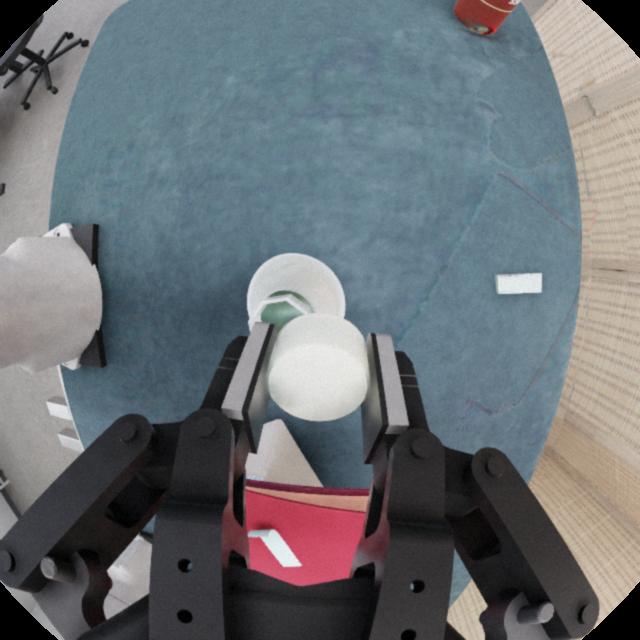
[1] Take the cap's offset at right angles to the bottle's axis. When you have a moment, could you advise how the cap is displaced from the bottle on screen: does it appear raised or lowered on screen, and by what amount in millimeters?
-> Lowered, 4.7 mm
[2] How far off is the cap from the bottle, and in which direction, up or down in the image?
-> 4.7 mm down
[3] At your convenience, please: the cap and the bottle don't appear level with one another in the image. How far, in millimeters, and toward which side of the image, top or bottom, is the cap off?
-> Toward the bottom, 4.7 mm
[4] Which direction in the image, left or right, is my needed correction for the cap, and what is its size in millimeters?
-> Left, 16.2 mm
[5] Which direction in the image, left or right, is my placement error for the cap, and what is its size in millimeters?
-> Right, 16.2 mm
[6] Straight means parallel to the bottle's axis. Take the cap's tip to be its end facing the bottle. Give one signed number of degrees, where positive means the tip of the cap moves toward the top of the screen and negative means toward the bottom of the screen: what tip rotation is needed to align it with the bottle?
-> -18
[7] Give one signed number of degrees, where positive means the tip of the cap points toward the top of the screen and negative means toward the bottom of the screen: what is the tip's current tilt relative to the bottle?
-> 18
